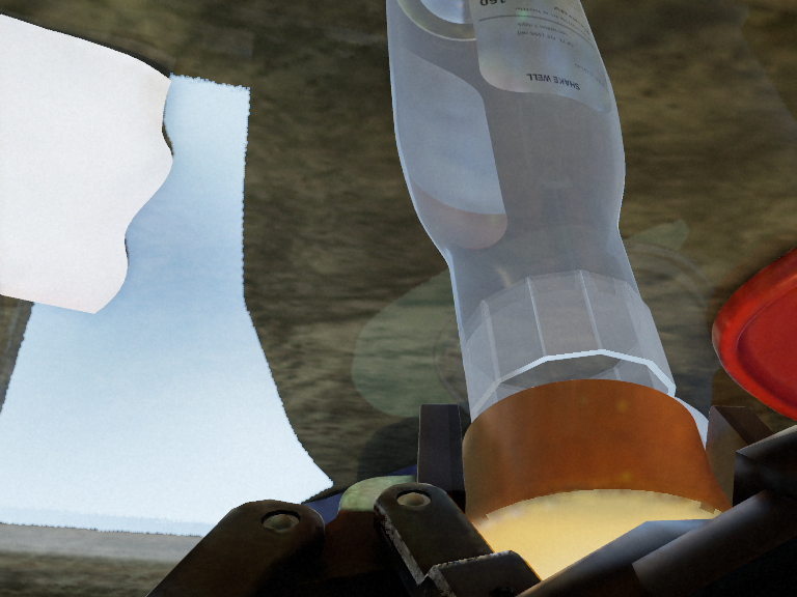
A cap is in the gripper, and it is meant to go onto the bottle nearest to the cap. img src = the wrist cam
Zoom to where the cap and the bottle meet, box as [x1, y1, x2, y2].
[380, 220, 750, 590]
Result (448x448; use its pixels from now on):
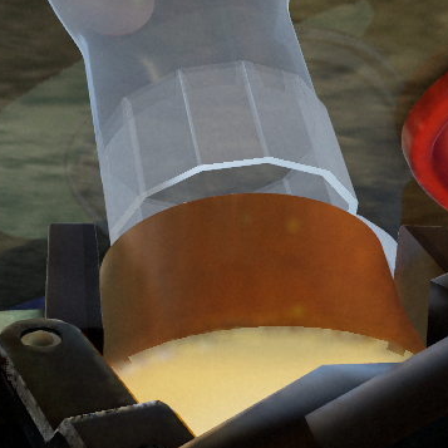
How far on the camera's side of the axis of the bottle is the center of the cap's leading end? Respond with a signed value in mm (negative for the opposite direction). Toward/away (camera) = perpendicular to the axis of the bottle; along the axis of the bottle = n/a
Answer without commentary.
-1.7
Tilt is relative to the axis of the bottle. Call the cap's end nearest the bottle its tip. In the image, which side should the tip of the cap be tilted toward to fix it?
Left
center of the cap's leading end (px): (239, 273)
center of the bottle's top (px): (233, 234)
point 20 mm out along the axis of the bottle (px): (258, 344)
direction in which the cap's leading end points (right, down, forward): [0.03, -0.76, 0.66]
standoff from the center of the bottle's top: 6.3 mm
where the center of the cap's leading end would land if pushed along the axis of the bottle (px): (232, 240)
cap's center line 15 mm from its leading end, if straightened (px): (259, 357)
